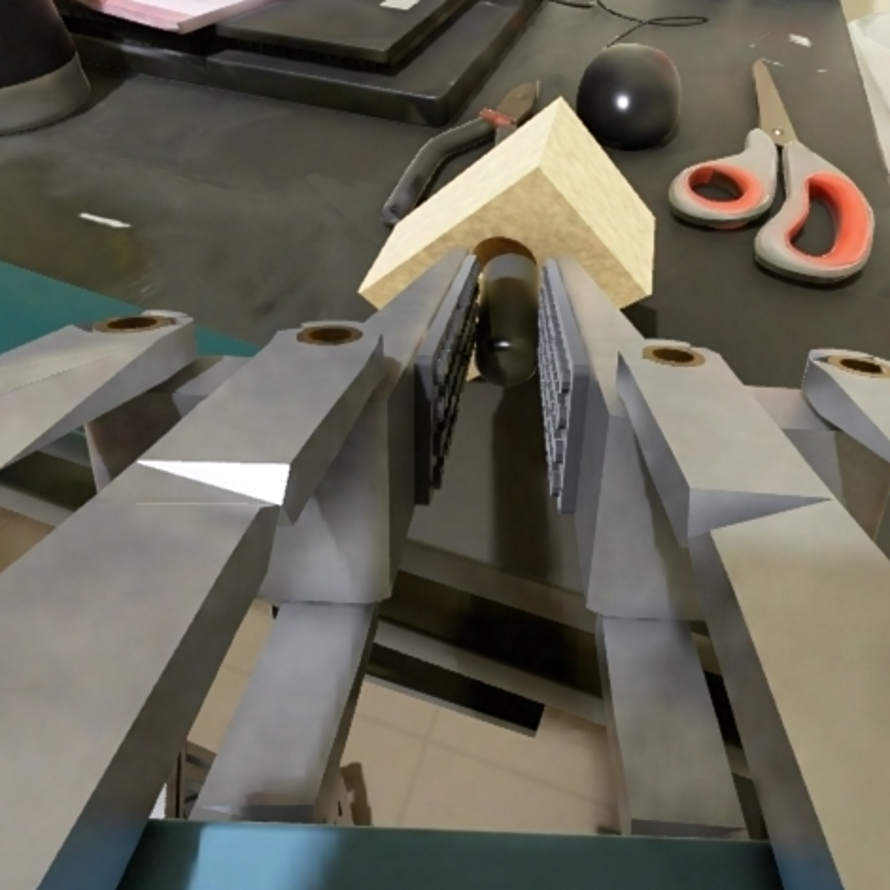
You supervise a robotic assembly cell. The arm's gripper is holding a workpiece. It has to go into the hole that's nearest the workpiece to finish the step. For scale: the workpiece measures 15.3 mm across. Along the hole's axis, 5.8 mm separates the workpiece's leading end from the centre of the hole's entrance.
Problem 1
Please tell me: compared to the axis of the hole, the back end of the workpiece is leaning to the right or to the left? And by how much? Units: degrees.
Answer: 7.6 degrees right

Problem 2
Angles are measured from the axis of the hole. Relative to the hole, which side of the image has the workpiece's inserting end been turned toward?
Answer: Left

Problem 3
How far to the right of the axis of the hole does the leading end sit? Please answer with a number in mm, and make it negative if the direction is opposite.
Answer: +3.0

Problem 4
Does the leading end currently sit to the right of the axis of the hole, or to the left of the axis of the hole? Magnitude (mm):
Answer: 3.0 mm right

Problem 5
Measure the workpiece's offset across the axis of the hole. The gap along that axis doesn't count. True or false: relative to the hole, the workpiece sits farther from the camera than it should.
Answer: False

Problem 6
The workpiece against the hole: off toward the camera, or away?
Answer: toward the camera

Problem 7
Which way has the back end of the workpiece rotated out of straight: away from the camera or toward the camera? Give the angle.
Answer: Toward the camera, 6.7°

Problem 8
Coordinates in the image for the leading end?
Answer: (511, 278)

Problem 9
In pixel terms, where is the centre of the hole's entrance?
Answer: (504, 264)

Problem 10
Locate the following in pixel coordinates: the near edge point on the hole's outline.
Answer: (512, 238)

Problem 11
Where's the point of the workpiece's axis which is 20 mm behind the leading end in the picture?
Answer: (508, 329)

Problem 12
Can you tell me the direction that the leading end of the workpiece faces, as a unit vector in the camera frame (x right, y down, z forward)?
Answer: [0.03, -0.67, 0.74]

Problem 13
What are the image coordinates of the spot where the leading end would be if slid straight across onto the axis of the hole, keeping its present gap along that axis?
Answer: (499, 278)

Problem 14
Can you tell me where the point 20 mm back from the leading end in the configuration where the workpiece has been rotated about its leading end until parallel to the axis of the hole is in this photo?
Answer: (494, 332)
